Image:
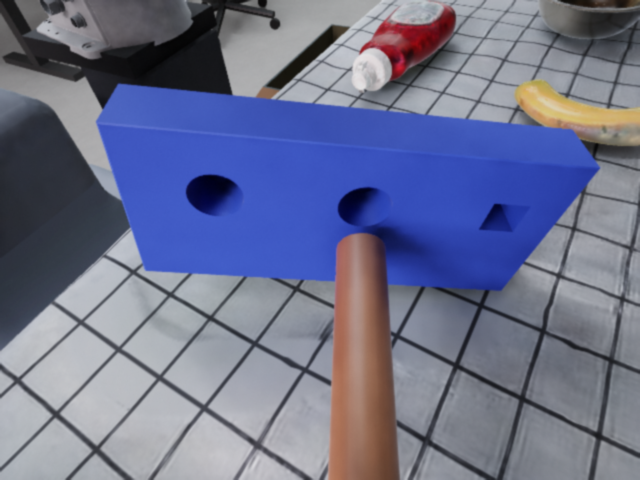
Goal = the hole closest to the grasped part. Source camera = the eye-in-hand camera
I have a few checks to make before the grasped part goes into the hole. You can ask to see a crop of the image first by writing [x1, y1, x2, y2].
[170, 150, 500, 480]
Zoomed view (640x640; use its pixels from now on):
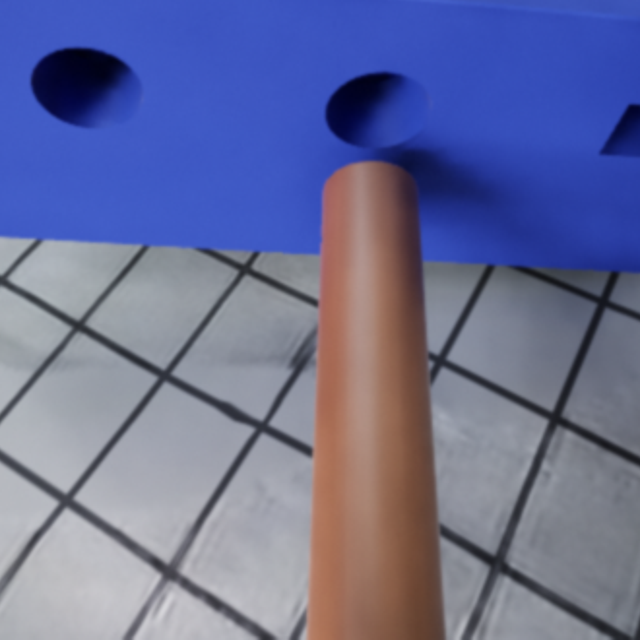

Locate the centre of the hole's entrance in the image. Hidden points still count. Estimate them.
(378, 112)

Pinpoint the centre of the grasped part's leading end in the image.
(370, 189)

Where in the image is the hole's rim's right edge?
(431, 105)

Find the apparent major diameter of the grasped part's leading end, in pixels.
95

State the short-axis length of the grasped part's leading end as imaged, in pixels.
60

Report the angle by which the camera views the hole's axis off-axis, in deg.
45

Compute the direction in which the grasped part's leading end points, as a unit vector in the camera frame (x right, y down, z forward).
[0.05, -0.76, 0.65]

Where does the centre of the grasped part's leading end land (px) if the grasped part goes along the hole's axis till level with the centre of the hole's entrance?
(366, 157)

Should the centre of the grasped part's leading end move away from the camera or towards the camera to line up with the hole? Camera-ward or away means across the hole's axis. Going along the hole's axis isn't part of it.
towards

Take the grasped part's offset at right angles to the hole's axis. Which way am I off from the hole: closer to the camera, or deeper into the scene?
Deeper into the scene.

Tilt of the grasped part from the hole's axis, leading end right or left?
right

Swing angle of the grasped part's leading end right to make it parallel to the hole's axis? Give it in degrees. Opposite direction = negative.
-4

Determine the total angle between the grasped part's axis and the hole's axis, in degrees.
4
